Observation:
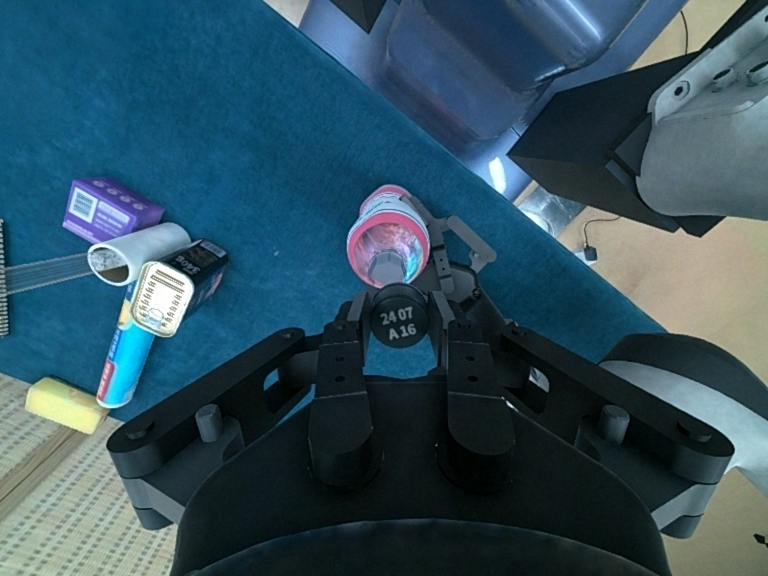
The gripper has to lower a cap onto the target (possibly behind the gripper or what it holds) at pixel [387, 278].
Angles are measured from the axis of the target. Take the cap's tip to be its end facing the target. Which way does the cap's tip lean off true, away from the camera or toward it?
Away
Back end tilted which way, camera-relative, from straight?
Toward the camera.
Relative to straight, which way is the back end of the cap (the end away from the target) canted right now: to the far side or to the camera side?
Camera side
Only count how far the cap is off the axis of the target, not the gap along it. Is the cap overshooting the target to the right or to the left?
right
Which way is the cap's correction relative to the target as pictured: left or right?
Left
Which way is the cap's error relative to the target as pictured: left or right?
Right
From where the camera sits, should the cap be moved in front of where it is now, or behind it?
in front
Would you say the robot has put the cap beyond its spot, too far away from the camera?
Yes
